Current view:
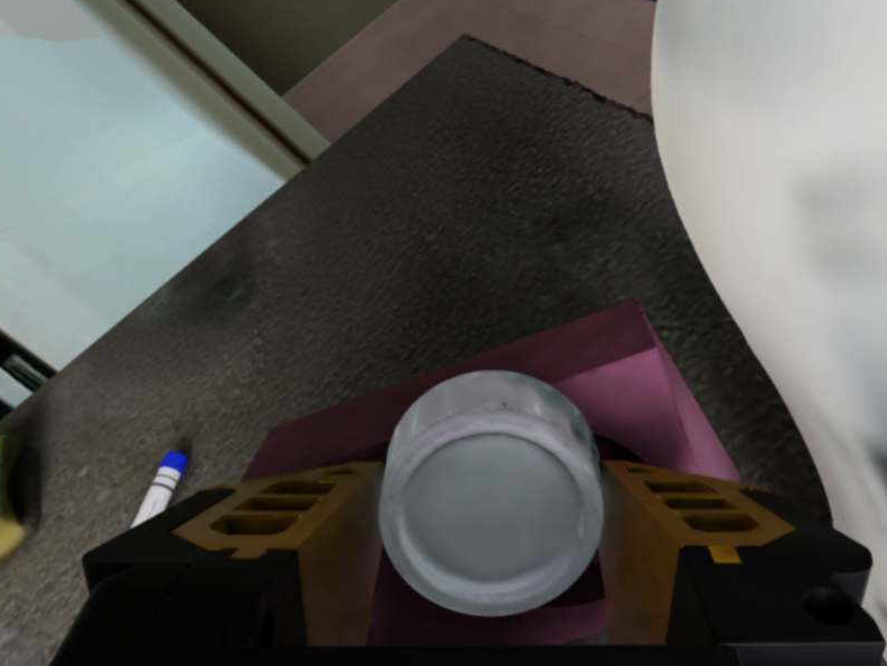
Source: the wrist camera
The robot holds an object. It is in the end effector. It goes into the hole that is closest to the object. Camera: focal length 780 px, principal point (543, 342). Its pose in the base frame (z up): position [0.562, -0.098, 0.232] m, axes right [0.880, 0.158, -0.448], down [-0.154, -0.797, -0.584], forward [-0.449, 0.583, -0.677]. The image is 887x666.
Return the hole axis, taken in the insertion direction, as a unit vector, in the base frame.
[-0.39, 0.84, -0.38]
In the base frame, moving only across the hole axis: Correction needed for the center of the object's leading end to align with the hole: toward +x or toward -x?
+x
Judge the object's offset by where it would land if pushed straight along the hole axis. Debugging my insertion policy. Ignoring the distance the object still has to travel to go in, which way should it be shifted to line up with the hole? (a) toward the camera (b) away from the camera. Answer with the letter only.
b
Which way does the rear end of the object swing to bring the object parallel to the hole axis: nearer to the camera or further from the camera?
further
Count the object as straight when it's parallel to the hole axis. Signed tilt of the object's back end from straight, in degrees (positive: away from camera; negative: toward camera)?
-8°
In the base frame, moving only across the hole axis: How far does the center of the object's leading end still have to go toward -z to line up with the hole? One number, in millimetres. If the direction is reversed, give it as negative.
22.3
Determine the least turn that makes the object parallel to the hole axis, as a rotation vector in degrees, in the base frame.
[7, 1, -4]
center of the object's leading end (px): (493, 470)
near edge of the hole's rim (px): (558, 430)
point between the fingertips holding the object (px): (494, 491)
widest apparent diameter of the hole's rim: 212 px
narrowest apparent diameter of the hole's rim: 176 px
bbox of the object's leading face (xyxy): [386, 368, 599, 565]
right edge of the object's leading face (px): (599, 465)
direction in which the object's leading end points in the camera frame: [-0.05, -0.25, 0.97]
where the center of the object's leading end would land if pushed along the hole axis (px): (494, 454)
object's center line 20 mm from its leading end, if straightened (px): (491, 526)
